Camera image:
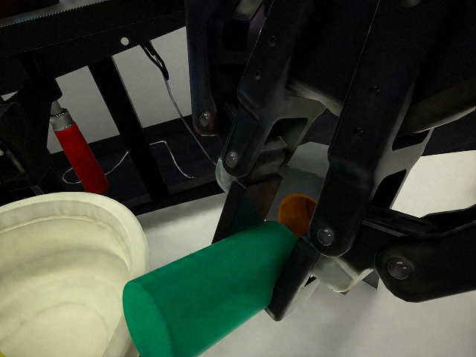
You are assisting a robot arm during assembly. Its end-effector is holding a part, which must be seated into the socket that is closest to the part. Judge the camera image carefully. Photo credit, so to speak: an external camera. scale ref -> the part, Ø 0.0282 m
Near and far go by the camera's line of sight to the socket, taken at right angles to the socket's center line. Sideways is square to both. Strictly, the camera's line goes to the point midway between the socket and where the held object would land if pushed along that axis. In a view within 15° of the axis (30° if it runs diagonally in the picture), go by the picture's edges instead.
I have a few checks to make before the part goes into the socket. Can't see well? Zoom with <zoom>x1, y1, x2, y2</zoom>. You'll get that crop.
<zoom>100, 87, 370, 357</zoom>
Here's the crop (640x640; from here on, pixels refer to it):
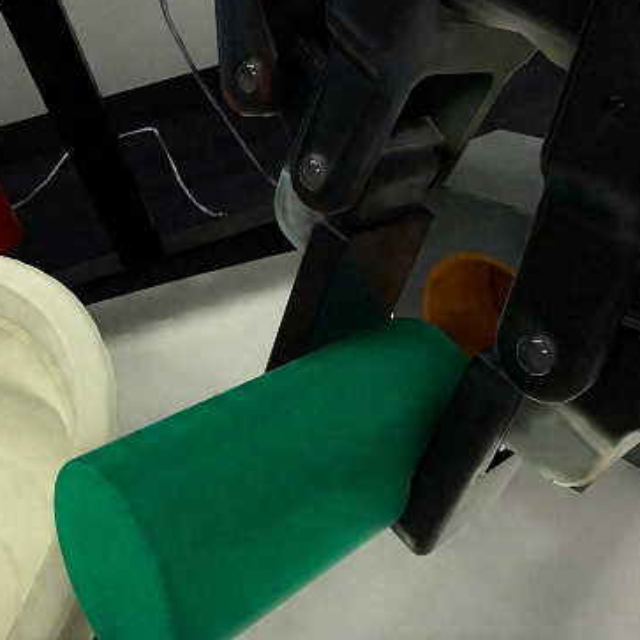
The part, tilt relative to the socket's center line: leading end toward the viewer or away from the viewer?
away
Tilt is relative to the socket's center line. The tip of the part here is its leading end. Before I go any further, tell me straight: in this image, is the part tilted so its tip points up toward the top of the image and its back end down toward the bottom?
No
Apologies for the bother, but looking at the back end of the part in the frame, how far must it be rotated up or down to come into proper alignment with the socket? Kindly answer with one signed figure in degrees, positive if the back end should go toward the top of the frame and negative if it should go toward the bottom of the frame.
-2°
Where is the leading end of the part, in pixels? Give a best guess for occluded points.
(421, 394)
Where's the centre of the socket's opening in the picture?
(486, 331)
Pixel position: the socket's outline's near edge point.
(534, 299)
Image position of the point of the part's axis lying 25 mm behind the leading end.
(316, 455)
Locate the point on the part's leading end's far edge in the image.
(376, 422)
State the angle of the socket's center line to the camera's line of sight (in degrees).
47
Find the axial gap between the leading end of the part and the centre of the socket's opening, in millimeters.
20.0
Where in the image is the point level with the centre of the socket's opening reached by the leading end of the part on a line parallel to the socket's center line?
(492, 348)
